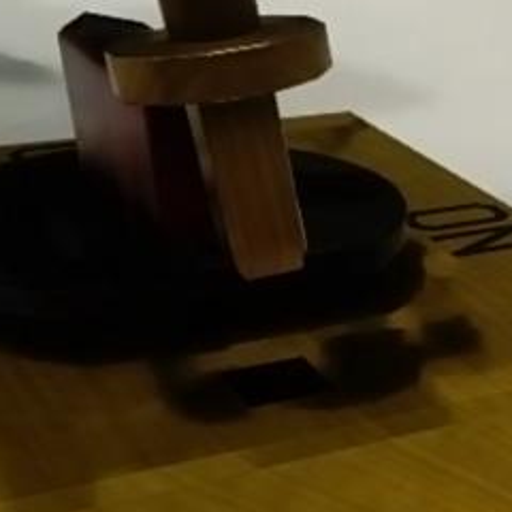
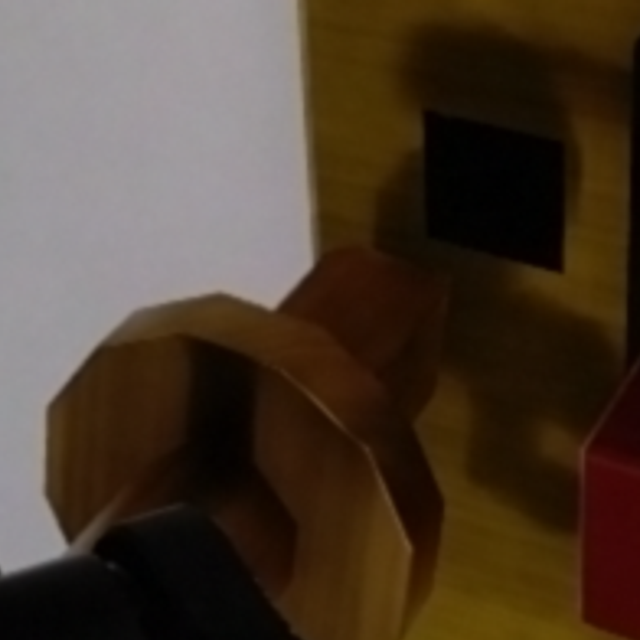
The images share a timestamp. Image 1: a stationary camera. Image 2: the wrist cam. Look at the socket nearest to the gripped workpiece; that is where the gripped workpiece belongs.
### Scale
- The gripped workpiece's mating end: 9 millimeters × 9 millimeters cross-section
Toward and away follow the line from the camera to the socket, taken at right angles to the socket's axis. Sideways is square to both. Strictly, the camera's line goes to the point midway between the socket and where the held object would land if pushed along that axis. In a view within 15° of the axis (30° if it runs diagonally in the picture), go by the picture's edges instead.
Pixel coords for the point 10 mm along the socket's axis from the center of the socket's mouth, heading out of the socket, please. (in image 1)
(269, 308)
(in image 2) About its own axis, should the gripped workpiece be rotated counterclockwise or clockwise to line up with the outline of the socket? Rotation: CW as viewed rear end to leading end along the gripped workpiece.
Counterclockwise
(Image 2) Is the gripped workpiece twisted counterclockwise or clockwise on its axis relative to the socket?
Clockwise
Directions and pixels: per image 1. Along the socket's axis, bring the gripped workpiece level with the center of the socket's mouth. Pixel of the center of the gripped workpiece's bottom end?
(279, 381)
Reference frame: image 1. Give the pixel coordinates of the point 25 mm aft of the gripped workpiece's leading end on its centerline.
(219, 53)
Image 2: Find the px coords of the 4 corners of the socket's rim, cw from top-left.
(429, 116), (557, 147), (556, 266), (432, 232)
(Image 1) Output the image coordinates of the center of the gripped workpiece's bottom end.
(267, 268)
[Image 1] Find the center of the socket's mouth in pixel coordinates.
(277, 381)
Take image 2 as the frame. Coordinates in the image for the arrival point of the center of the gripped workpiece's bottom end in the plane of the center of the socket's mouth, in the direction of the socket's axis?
(490, 193)
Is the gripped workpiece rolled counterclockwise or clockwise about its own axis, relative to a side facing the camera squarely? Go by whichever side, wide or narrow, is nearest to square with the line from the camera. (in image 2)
Counterclockwise
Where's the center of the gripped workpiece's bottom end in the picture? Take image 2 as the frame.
(398, 300)
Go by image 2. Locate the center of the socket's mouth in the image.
(493, 191)
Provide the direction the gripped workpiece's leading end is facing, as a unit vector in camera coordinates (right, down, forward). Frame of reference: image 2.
[0.42, -0.31, 0.85]
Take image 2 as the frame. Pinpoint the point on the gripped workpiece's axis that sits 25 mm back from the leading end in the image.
(233, 503)
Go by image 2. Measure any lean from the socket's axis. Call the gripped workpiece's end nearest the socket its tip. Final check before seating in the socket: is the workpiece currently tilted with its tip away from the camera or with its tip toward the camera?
It is tilted with its tip 7° away from the camera.
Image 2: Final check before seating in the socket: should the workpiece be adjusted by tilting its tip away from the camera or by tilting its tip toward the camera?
It should be adjusted by tilting its tip 7° toward the camera.
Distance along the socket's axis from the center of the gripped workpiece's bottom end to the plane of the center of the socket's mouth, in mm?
15.4 mm
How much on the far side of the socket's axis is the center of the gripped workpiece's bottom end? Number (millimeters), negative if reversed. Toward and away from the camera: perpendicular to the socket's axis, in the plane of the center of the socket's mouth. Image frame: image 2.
0.3
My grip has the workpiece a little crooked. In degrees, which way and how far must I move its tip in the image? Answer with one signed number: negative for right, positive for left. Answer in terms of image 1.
7°
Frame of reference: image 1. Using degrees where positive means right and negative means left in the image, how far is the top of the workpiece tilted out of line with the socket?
-7°
